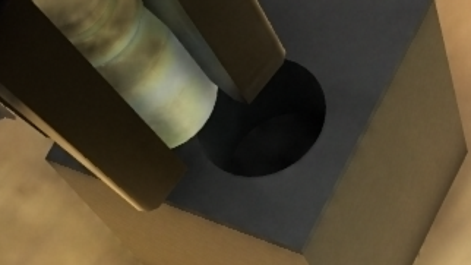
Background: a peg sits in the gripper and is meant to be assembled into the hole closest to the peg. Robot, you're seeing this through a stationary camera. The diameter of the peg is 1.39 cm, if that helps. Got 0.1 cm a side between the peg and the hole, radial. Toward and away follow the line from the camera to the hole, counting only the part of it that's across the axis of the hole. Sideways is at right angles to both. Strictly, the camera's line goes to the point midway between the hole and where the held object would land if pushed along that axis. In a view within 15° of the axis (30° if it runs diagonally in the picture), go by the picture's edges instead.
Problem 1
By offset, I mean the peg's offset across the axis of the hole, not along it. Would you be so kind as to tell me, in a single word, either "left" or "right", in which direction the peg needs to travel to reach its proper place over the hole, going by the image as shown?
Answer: right
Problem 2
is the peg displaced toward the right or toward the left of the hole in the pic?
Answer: toward the left
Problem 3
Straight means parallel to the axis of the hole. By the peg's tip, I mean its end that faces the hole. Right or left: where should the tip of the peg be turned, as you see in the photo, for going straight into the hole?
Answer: left
